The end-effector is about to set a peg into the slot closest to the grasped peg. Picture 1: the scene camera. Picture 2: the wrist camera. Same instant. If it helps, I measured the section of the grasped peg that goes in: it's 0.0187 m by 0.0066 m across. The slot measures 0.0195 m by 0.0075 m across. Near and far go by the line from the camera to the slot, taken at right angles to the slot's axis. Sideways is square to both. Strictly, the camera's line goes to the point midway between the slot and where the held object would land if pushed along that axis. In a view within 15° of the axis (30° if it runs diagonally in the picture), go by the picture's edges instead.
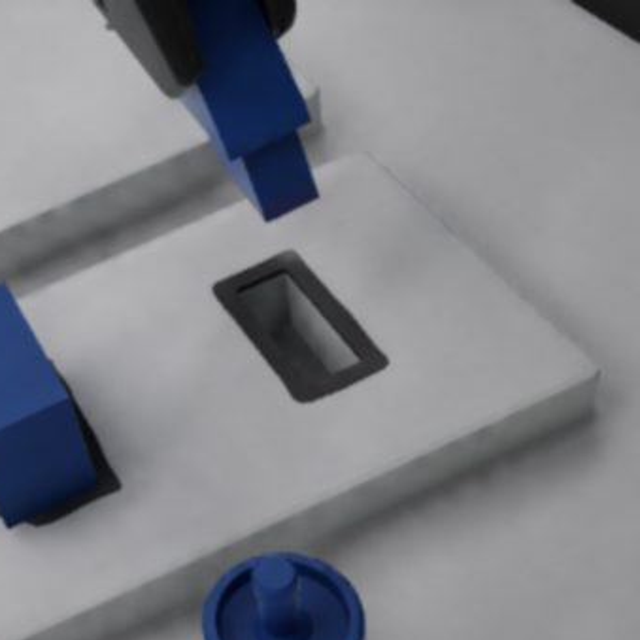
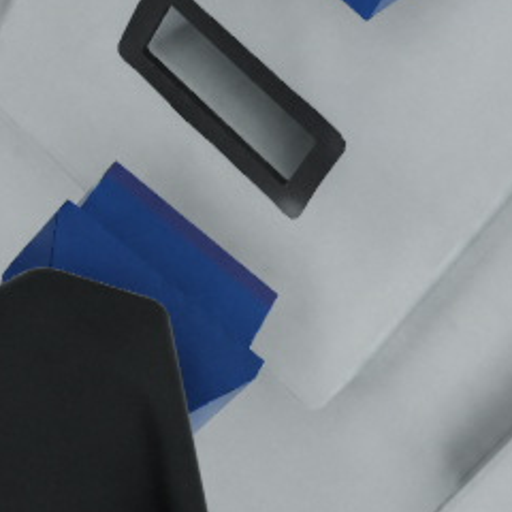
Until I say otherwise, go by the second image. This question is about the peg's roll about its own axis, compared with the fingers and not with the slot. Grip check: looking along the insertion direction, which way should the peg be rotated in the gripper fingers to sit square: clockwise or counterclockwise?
Counterclockwise

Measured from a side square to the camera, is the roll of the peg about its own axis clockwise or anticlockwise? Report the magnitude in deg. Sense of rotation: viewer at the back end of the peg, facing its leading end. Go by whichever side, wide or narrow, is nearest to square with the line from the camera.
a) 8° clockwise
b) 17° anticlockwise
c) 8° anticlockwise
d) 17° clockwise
a

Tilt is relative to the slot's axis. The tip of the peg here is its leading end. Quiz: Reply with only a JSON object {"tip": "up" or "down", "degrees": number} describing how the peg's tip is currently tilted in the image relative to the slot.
{"tip": "up", "degrees": 12}

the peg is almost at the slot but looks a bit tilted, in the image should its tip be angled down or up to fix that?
its tip should be angled down.

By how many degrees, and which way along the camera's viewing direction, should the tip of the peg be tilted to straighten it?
11° toward the camera

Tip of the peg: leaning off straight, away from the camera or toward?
Away

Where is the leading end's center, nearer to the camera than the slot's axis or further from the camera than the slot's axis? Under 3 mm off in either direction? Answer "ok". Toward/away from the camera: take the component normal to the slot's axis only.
ok

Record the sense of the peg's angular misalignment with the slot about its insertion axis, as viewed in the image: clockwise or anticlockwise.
clockwise

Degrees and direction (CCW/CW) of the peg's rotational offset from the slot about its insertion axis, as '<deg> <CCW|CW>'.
6 CW
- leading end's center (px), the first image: (266, 179)
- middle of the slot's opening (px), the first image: (296, 323)
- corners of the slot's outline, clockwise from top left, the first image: (234, 289), (285, 266), (364, 360), (308, 385)
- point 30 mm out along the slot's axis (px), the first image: (276, 130)
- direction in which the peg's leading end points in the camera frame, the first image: [0.42, 0.73, 0.54]
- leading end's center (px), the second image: (177, 247)
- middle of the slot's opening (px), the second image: (226, 94)
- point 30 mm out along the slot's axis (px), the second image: (22, 238)
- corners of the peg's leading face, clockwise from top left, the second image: (115, 159), (279, 294), (238, 334), (78, 202)
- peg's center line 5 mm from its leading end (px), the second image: (157, 278)
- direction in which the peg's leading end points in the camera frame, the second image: [0.41, -0.46, 0.79]
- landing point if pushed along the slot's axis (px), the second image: (282, 167)
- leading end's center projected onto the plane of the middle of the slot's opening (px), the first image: (277, 278)
